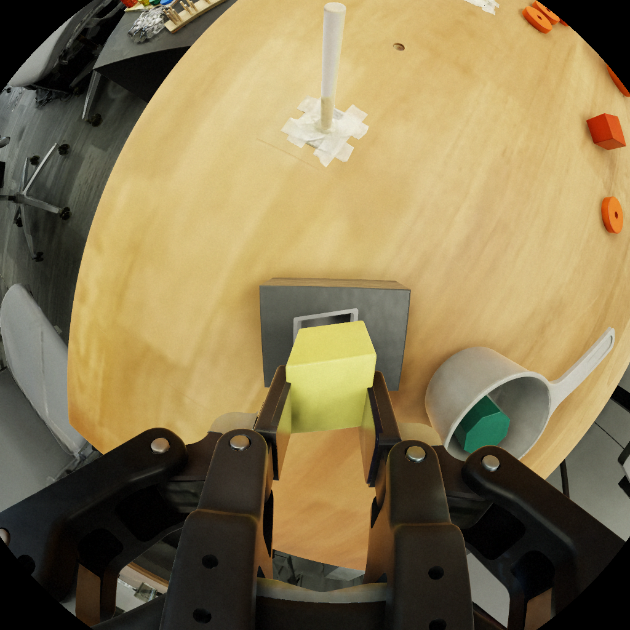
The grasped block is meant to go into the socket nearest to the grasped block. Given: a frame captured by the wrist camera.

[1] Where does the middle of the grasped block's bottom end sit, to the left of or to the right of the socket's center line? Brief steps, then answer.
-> Leading end at [330, 353], socket at [324, 343]
Gap along the axis ≈ 25.5 mm
Pushed straight in, it lands at [330, 334]
Its miss has a component of 5.4 px to the right
Scale that way ≈ 1.88 px/mm
Offset = 5.4 / 1.88 = 2.9 mm
Answer: Right
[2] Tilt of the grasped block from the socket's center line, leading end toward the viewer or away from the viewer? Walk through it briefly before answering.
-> If it were straight, the grasped block would be seen about 23° from end-on
It's seen about 26° from end-on
Its tail end leans 26 - 23 = 3° away from the viewer, so its leading end points toward the viewer
Answer: Toward
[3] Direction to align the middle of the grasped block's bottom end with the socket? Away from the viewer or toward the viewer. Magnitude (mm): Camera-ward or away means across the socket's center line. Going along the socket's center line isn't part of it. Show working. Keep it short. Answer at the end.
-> Leading end at [330, 353], socket at [324, 343]
Gap along the axis ≈ 25.5 mm
Pushed straight in, it lands at [330, 334]
Its miss has a component of 9.2 px toward the viewer
Scale that way ≈ 1.76 px/mm
Offset = 9.2 / 1.76 = 5.2 mm
Answer: Away, 5.2 mm
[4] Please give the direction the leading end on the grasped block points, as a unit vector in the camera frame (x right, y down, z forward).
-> [0.06, -0.30, 0.95]
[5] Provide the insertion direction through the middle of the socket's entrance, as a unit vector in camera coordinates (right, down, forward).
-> [0.06, -0.26, 0.97]
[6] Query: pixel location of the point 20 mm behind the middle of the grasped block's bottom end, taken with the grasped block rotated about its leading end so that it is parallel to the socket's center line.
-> [330, 375]
